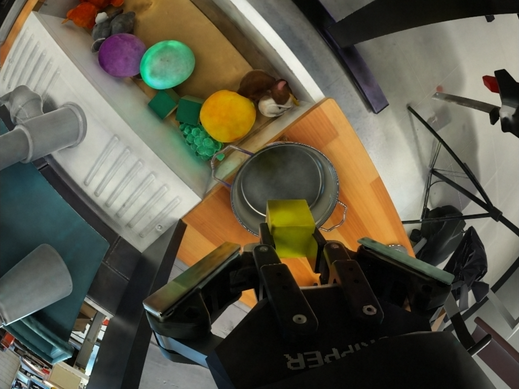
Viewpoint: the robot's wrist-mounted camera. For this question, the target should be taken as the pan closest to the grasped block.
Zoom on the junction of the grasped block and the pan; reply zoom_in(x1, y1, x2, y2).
zoom_in(180, 130, 380, 330)
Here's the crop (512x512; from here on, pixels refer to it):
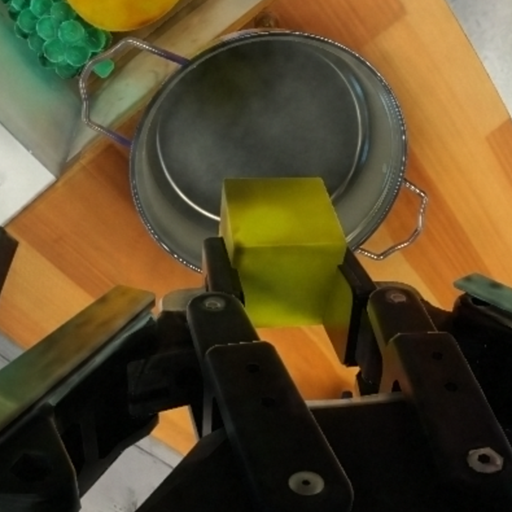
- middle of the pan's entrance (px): (273, 171)
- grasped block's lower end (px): (267, 219)
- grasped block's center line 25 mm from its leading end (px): (282, 279)
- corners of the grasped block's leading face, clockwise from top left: (222, 176), (321, 176), (306, 256), (216, 259)
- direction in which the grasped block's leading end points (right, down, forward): [-0.07, -0.55, 0.83]
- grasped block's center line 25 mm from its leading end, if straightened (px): (283, 270)
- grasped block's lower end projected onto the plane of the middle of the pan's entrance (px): (251, 167)
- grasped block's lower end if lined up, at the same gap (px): (293, 223)

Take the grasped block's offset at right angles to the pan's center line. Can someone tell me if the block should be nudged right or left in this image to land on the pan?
It should be nudged right.

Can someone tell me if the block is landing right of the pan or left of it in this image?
It's landing left of it.

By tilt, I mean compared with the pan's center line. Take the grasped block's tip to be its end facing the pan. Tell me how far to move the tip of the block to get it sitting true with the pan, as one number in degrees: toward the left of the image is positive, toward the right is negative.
2°

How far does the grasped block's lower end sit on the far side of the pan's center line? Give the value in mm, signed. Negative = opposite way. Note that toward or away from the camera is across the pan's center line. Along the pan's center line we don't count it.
-4.5

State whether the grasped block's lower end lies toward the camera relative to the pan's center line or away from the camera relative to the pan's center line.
toward

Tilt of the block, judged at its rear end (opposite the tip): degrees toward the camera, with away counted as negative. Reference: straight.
-7°

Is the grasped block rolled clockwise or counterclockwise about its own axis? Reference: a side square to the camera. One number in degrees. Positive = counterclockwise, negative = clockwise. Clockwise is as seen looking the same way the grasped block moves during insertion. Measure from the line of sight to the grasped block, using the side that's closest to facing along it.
-17
